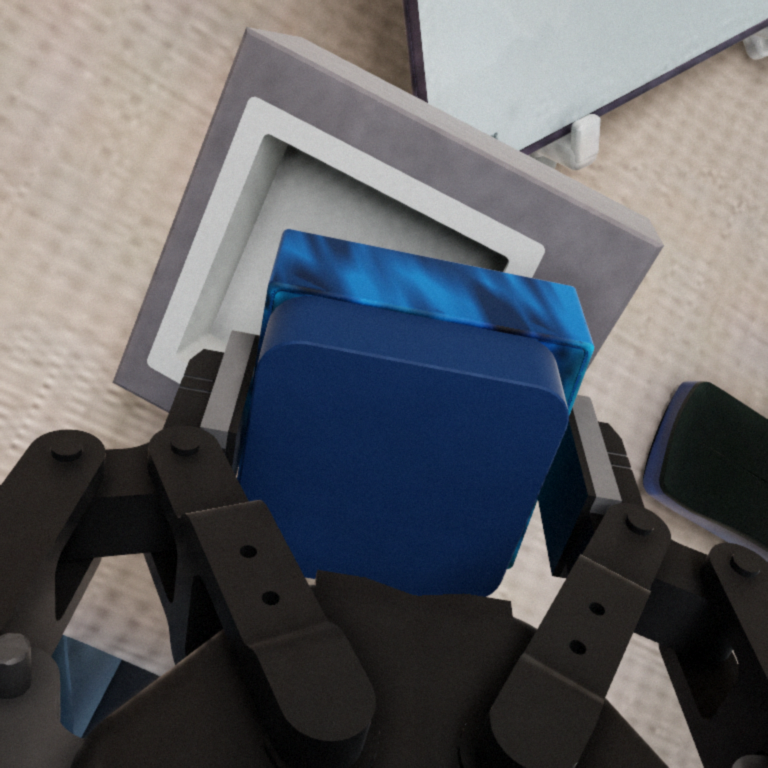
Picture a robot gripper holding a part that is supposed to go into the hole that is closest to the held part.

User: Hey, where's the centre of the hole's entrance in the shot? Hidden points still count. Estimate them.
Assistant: (336, 316)
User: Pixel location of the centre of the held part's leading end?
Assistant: (404, 378)
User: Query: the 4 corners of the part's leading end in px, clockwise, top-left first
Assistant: (283, 224), (589, 288), (502, 501), (245, 455)
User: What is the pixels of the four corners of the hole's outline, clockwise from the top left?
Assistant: (265, 130), (519, 264), (398, 482), (172, 360)
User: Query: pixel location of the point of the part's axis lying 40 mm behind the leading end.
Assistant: (404, 493)
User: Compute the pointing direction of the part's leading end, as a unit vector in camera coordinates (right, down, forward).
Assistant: [0.02, -0.57, 0.82]
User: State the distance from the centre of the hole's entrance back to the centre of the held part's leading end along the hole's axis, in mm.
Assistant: 18 mm
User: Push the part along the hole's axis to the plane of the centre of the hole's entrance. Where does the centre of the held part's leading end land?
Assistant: (417, 357)
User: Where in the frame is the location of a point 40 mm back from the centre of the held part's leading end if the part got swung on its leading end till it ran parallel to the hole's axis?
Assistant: (367, 442)
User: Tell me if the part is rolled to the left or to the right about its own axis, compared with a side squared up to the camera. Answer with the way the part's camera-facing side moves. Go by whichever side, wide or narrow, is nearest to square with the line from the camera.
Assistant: right
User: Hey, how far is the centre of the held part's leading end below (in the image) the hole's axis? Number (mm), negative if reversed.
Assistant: 10
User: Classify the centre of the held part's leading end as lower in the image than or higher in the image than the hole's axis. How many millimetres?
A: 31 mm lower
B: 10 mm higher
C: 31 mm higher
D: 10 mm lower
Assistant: D
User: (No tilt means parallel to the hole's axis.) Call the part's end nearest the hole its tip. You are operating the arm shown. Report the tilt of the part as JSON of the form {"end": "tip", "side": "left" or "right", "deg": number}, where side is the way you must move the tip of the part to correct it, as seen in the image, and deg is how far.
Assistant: {"end": "tip", "side": "right", "deg": 10}
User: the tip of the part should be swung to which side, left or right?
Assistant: right
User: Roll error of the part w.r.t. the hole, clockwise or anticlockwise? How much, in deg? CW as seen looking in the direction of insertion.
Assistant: anticlockwise, 12 deg
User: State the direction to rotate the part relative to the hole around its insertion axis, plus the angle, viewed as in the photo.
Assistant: clockwise, 12°
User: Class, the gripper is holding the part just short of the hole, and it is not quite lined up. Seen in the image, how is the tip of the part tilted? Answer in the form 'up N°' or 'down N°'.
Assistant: up 16°
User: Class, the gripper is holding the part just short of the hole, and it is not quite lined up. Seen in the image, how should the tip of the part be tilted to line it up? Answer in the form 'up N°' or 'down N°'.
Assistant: down 16°
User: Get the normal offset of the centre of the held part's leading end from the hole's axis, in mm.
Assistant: 23 mm
